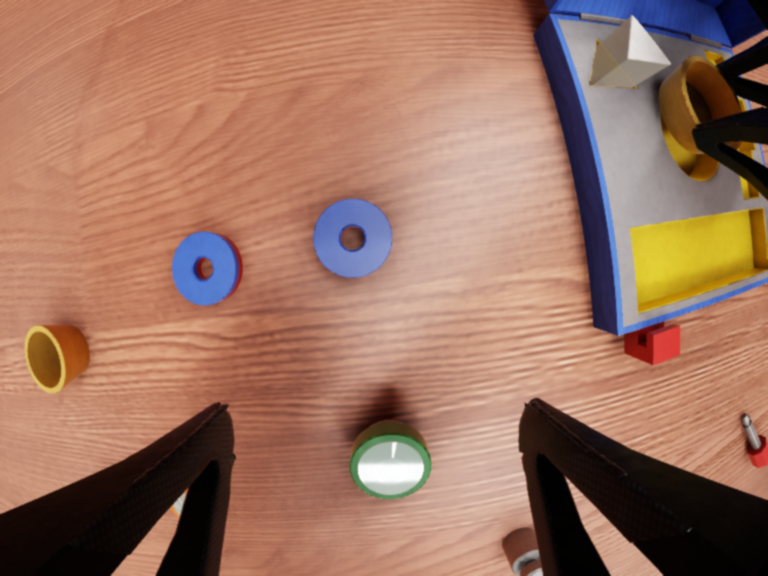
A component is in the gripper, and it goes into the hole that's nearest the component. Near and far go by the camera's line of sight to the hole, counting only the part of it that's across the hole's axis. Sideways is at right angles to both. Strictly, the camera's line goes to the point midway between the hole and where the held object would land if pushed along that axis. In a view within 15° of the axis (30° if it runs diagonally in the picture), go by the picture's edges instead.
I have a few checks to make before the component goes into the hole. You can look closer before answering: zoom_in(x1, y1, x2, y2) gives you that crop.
zoom_in(518, 0, 768, 250)
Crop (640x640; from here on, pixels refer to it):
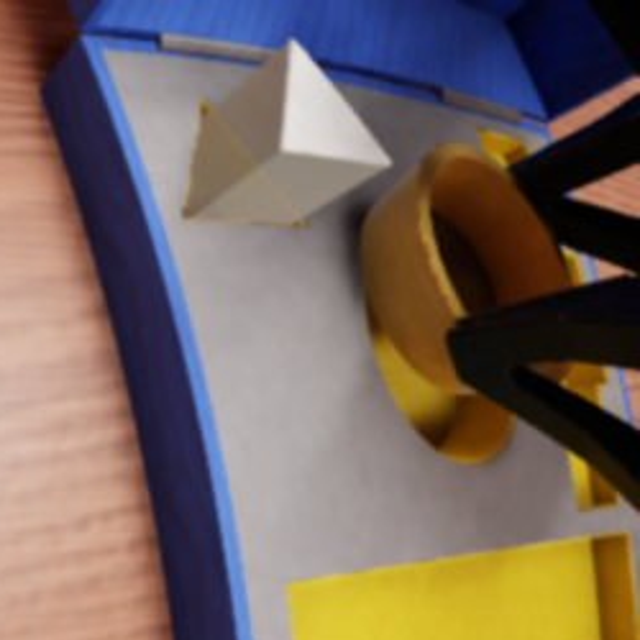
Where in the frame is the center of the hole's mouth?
(448, 344)
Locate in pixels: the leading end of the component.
(432, 294)
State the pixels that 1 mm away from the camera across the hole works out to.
2.2
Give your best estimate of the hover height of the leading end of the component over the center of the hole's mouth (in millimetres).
3.1
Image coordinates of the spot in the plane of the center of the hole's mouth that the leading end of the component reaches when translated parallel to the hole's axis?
(424, 297)
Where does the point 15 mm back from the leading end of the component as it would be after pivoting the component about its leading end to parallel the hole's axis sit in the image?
(474, 277)
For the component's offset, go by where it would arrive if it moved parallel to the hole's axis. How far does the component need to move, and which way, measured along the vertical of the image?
12.5 mm toward the bottom
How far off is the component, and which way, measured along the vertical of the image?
12.5 mm toward the top
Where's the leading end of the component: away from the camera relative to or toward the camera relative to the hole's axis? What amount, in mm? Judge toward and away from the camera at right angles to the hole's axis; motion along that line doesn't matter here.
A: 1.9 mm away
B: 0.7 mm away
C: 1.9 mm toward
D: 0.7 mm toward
C
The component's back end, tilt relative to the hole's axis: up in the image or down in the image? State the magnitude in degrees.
1° up
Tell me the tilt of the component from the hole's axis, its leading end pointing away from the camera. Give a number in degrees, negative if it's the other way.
1
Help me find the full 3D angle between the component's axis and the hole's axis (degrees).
1
